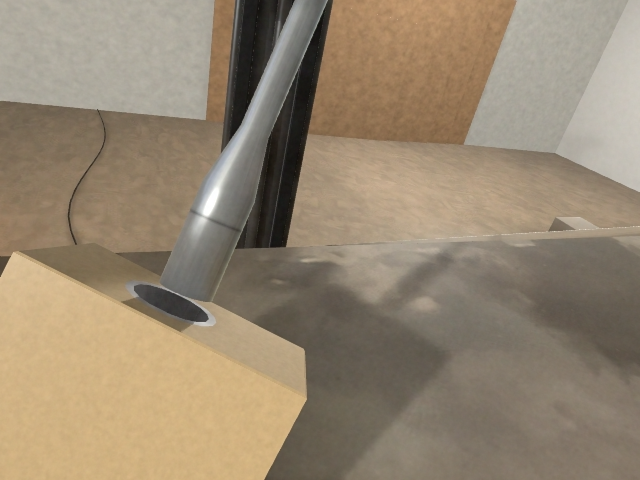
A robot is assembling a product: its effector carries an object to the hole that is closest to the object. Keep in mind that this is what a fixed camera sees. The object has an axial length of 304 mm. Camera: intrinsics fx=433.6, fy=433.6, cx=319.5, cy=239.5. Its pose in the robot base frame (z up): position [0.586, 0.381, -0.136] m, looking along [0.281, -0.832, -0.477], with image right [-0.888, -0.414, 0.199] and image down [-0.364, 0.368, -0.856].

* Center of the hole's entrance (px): (172, 302)
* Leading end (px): (185, 291)
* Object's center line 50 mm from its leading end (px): (253, 122)
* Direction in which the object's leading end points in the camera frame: [-0.37, 0.93, -0.02]
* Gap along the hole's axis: 3.4 mm
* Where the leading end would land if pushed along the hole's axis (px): (180, 302)
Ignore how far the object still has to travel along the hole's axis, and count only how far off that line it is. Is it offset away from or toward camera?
Away
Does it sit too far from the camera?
Yes.
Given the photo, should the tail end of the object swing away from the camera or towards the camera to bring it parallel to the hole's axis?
Towards
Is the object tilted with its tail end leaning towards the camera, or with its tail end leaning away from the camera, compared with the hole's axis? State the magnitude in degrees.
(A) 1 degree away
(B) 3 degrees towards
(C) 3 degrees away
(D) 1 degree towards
C
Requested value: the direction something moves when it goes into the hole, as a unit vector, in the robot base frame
[0.10, 0.50, -0.86]
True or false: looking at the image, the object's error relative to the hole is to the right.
True
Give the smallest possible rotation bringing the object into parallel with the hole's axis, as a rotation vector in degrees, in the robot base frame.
[0, -6, -3]
